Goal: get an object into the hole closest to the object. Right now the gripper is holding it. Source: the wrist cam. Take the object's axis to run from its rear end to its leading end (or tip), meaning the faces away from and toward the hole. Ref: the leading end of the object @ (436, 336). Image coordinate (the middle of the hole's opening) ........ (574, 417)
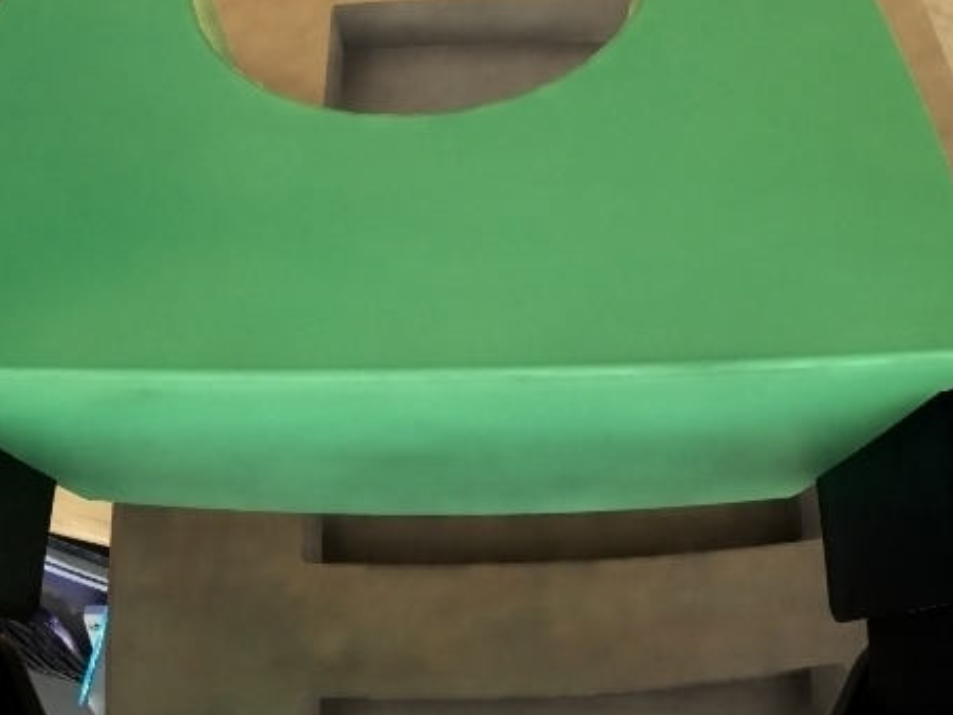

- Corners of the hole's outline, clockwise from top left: (310, 292), (803, 277), (839, 538), (300, 564)
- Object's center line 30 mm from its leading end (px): (411, 166)
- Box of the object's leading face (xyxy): [85, 182, 802, 504]
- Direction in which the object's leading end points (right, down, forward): [0.06, 0.45, 0.89]
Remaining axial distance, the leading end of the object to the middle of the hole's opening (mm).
Hard to tell from nearly end-on: probably 25 to 37 mm. A look from the side would settle it.
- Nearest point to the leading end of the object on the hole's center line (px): (604, 352)
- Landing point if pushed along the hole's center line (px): (448, 404)
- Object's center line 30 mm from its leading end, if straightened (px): (410, 197)
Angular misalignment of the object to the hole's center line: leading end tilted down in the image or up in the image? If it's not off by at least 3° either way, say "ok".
Down
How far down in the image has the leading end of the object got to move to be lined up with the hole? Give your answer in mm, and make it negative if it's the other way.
2.3
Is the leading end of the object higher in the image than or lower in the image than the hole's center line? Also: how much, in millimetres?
Higher, 2.3 mm
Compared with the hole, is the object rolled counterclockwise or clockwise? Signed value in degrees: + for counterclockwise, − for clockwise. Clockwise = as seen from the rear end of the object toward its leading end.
-1
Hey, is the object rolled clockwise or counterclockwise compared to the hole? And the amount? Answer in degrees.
Clockwise, 1°
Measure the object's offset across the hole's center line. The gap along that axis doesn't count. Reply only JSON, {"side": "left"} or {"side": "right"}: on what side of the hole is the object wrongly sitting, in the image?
{"side": "left"}
